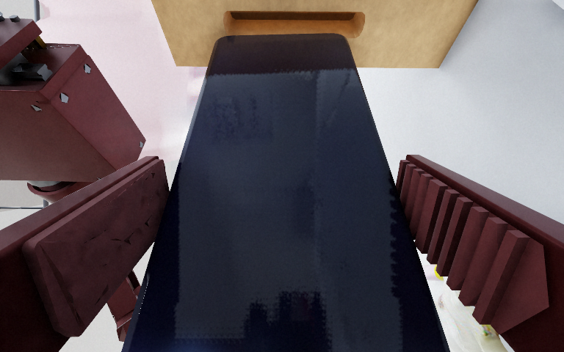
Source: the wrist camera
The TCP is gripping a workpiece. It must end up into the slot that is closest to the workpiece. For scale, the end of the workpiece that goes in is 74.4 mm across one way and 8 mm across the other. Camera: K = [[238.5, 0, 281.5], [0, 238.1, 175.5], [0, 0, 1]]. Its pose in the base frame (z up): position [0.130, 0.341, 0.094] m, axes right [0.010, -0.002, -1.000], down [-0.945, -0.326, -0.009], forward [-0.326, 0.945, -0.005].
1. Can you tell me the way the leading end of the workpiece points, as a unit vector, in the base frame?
[0.59, 0.81, 0.01]
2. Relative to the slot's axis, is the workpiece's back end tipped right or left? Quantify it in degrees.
Right, 1°
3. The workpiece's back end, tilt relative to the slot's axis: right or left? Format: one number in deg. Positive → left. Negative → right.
-1
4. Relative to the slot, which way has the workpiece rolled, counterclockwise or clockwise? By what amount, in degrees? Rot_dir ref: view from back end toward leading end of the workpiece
Counterclockwise, 1°
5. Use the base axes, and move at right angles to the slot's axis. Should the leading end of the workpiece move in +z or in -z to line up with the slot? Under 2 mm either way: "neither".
-z
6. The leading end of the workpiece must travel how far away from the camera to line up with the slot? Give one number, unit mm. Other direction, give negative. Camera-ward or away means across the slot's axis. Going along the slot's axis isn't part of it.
-5.1
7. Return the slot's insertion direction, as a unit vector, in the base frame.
[0.60, 0.80, 0.00]
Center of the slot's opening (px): (293, 25)
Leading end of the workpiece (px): (280, 39)
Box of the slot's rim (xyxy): [223, 10, 365, 38]
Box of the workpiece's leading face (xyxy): [222, 31, 338, 46]
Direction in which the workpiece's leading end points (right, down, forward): [-0.01, -0.82, 0.57]
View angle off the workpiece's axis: 25°
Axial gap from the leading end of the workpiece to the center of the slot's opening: 5.1 mm
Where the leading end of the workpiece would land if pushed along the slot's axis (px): (280, 34)
